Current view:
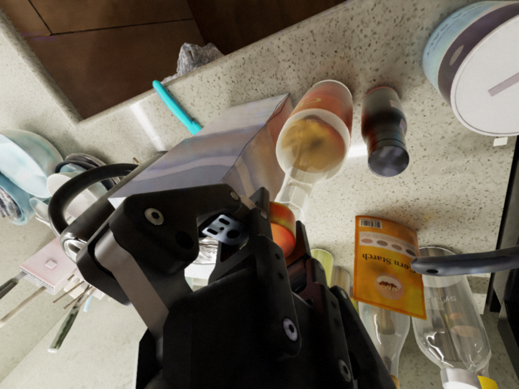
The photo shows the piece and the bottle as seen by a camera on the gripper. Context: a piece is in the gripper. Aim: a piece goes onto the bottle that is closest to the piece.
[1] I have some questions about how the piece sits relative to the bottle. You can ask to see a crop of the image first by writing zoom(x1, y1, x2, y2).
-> zoom(220, 150, 320, 250)
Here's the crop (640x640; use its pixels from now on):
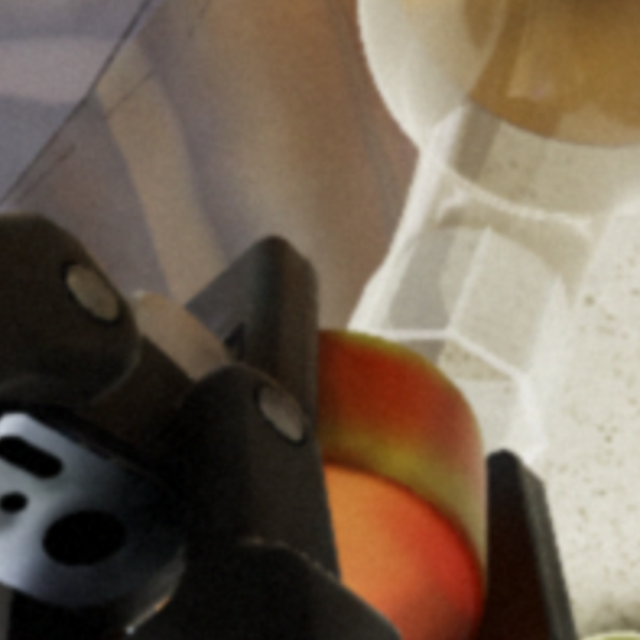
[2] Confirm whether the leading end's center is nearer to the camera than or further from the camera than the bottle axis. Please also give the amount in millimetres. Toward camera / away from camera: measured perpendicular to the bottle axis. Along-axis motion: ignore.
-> 2.9 mm nearer
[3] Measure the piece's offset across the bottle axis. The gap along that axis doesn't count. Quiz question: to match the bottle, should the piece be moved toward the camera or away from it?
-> Away from it
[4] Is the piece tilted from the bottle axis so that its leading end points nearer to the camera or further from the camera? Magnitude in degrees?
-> 11° further
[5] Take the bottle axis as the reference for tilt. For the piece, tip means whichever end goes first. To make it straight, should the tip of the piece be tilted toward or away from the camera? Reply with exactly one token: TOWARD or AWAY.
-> TOWARD
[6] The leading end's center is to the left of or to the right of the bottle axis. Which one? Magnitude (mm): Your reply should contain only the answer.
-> 8.2 mm left
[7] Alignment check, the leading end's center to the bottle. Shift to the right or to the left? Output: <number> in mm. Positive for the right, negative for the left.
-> +8.2
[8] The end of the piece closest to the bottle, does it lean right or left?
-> It leans left.
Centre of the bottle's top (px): [433, 413]
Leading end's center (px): [337, 448]
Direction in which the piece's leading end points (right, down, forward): [0.15, -0.50, 0.85]
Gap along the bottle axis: 13.2 mm
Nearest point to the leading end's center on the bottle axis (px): [404, 495]
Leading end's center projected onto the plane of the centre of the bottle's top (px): [371, 368]
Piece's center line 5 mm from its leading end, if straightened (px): [323, 481]
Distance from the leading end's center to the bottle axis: 8.7 mm
